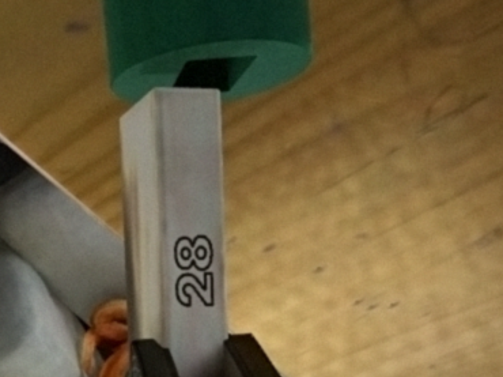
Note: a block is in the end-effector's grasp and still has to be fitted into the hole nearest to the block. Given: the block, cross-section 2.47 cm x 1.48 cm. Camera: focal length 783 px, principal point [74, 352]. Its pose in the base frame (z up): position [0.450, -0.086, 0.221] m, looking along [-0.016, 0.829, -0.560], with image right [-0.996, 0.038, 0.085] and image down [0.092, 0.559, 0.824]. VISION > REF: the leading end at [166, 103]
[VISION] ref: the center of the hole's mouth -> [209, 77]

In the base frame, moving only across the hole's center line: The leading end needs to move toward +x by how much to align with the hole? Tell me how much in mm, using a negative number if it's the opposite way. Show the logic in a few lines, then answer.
Move to the right ≈ 10.0 mm, along [-0.98, -0.15, 0.11]
Move further from the camera ≈ 13.8 mm, along [-0.19, 0.80, -0.57]
x: 10.0 × -0.98 + 13.8 × -0.19 = -12.4 mm
=> -12.4
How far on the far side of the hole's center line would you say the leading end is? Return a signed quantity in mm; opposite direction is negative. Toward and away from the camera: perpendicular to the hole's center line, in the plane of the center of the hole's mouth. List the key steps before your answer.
Leading end at [166, 103], hole at [209, 77]
Gap along the axis ≈ 8.4 mm
Pushed straight in, it lands at [163, 64]
Its miss has a component of 19.1 px nearer to the camera
Scale that way ≈ 1.38 px/mm
Offset = 19.1 / 1.38 = 13.8 mm
=> -13.8
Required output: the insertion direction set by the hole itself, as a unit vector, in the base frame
[0.00, -0.58, -0.81]
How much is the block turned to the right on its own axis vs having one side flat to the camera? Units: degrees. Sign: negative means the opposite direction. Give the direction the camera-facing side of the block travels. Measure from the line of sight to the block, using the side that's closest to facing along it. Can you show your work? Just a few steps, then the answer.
Across its leading end, its midline runs from [134, 102] to [198, 104]
Square to the camera, that would run from [133, 105] to [200, 100]
So it's rolled about 21° to the right
=> 21
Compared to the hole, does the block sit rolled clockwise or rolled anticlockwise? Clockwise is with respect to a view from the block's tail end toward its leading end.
Clockwise
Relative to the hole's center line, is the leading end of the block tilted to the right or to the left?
Right
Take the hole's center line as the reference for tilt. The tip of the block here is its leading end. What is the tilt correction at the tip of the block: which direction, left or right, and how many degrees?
Left, 3°
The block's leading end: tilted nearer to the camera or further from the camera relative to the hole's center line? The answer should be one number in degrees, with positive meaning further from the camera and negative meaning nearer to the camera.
0
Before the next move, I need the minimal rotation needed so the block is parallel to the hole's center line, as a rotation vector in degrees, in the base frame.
[1, -2, 2]
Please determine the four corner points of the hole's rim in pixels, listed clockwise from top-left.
[187, 60], [258, 55], [228, 91], [167, 96]
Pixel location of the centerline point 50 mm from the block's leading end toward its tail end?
[175, 331]
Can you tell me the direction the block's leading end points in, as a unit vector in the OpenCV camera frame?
[-0.04, -1.00, -0.04]
